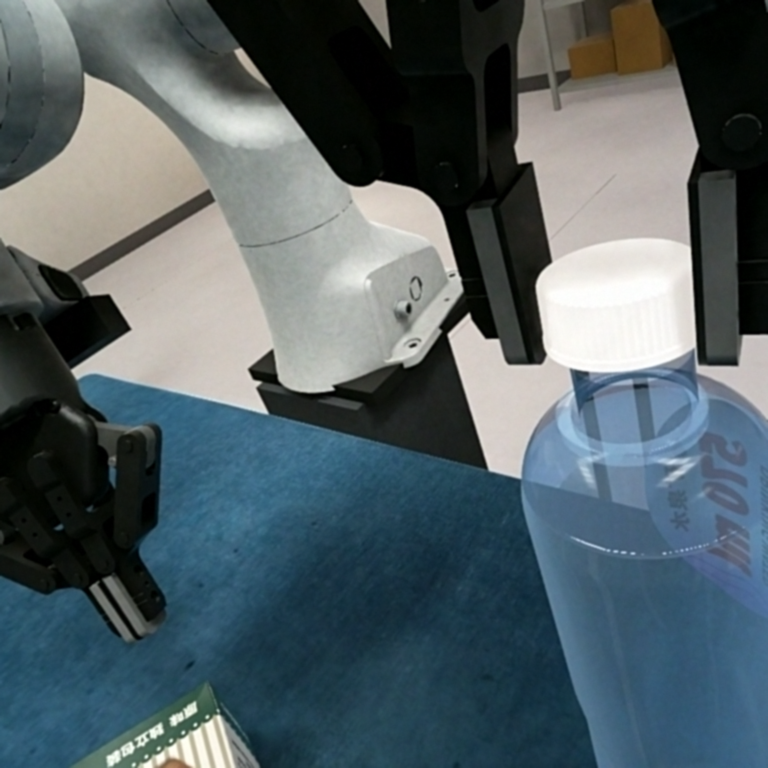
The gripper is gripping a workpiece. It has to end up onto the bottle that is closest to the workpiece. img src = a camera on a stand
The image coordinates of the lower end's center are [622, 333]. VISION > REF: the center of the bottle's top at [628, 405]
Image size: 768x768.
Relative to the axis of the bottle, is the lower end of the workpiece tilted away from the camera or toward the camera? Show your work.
If it were straight, the workpiece would be seen about 58° from end-on
It's seen about 63° from end-on
Its upper end leans 63 - 58 = 5° away from the camera, so its lower end points toward the camera
Answer: Toward
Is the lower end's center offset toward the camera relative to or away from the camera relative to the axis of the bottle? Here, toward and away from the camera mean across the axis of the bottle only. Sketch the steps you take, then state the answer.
Lower end at [622, 333], bottle at [628, 405]
Gap along the axis ≈ 17.4 mm
Pushed straight on, it lands at [632, 399]
Its miss has a component of 5.2 px away from the camera
Scale that way ≈ 2.78 px/mm
Offset = 5.2 / 2.78 = 1.9 mm
Answer: Away
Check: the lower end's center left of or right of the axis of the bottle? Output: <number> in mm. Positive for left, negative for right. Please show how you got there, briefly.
Lower end at [622, 333], bottle at [628, 405]
Gap along the axis ≈ 17.4 mm
Pushed straight on, it lands at [632, 399]
Its miss has a component of 4.4 px right
Scale that way ≈ 4.84 px/mm
Offset = 4.4 / 4.84 = 0.9 mm
Answer: -0.9
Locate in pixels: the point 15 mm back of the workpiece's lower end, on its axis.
[614, 266]
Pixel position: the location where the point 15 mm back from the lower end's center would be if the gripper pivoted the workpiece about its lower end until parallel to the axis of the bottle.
[612, 269]
